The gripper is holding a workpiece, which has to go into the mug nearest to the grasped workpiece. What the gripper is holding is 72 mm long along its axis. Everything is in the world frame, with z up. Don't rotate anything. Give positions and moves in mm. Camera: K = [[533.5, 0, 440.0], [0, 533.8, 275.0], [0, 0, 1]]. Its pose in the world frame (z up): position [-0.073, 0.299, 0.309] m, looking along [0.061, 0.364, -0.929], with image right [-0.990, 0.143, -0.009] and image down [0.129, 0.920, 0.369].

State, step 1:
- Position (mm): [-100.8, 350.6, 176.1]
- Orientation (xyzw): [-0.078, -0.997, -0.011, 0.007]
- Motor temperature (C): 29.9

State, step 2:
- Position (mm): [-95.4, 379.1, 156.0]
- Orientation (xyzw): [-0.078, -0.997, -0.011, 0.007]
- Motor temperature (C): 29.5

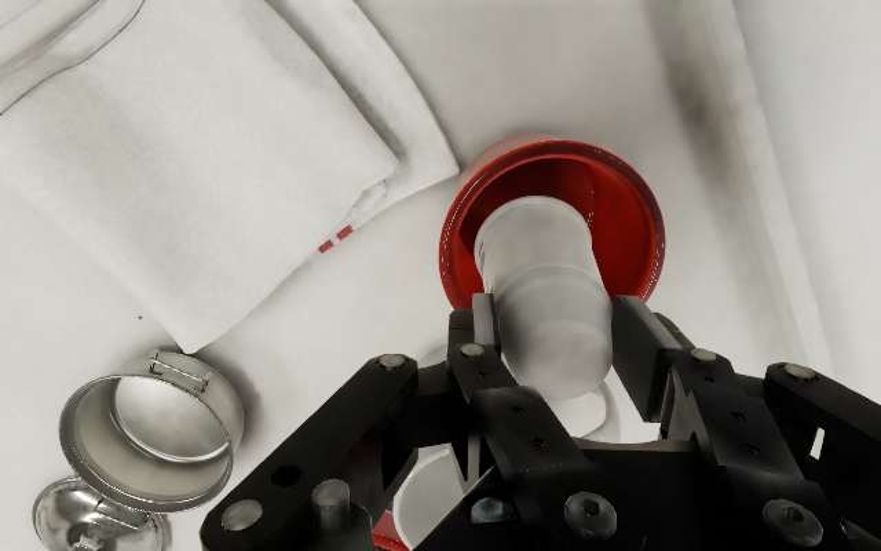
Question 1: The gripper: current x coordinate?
-95.4

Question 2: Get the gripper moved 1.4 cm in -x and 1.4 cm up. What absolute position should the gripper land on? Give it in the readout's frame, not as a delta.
[-109.4, 379.1, 170.0]

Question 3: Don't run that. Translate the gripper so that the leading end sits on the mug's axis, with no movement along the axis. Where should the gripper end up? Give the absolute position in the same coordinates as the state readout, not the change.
[-102.9, 385.1, 156.0]

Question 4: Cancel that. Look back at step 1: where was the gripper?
[-100.8, 350.6, 176.1]
